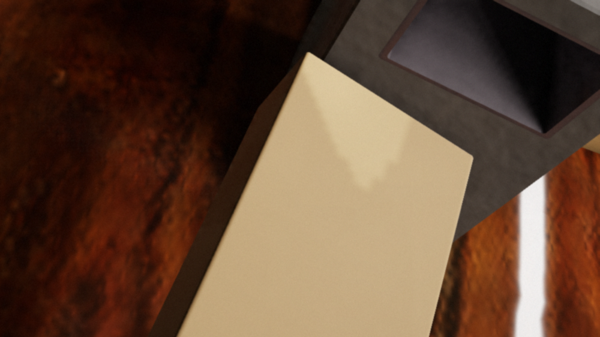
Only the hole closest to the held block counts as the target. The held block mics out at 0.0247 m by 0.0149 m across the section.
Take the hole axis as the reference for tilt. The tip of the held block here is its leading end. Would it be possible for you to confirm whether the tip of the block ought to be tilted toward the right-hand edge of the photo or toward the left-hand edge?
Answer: It ought to be tilted toward the left-hand edge.
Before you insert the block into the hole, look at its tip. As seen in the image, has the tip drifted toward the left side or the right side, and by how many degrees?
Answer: The right side, 3 degrees
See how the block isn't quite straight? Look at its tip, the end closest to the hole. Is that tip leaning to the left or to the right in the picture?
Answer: Right
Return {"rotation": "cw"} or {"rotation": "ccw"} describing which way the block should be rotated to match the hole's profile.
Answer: {"rotation": "ccw"}
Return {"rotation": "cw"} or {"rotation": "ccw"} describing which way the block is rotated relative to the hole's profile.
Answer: {"rotation": "cw"}
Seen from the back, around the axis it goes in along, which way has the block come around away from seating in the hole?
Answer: Clockwise
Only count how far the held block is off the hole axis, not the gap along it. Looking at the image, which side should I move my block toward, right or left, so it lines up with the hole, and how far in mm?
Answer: Right, 15.5 mm
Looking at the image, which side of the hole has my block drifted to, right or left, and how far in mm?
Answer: Left, 15.5 mm
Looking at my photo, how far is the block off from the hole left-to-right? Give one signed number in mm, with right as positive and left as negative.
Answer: -15.5 mm
